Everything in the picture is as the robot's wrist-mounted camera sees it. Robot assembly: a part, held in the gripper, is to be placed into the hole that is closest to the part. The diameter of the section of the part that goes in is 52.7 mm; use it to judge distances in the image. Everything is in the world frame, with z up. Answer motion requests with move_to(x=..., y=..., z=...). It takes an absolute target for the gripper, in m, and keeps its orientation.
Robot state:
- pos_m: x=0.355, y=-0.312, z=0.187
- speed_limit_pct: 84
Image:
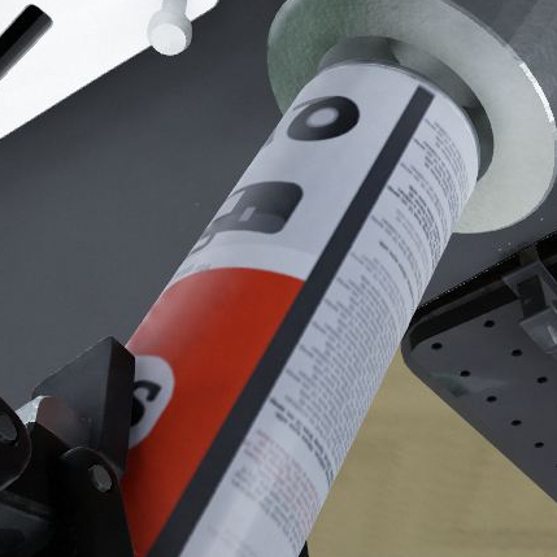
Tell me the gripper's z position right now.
0.187 m
